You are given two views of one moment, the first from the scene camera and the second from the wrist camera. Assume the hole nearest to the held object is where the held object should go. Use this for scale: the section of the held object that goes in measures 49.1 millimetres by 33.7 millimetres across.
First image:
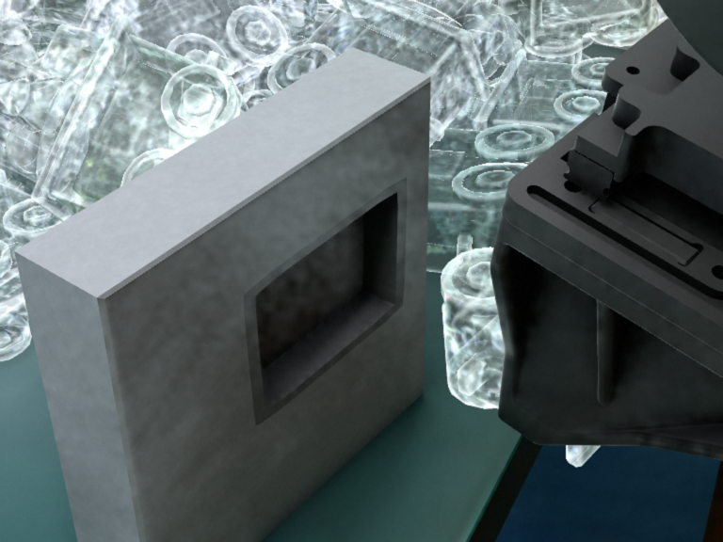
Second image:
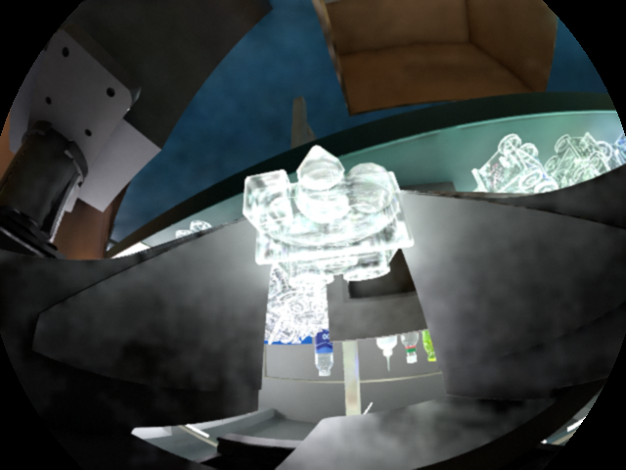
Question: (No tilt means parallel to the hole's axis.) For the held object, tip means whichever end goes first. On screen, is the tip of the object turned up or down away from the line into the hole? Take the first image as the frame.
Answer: down
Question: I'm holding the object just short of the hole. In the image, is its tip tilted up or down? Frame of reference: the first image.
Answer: Down
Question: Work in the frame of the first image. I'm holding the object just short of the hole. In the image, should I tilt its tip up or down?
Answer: Up
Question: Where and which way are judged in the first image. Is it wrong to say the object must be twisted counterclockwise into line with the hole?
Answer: Yes
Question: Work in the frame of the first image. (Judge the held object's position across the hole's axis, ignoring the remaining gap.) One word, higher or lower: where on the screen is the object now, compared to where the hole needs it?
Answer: higher
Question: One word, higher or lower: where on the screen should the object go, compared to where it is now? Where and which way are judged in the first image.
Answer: lower
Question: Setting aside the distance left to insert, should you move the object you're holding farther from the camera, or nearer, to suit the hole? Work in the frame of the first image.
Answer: Nearer
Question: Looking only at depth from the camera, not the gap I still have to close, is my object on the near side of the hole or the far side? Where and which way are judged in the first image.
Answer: It's on the far side.
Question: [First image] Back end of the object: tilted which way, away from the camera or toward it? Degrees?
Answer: Toward the camera, 3°
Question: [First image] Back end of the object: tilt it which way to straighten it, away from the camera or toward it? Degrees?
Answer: Away from the camera, 3°
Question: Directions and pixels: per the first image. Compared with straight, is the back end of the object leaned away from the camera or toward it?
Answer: Toward the camera
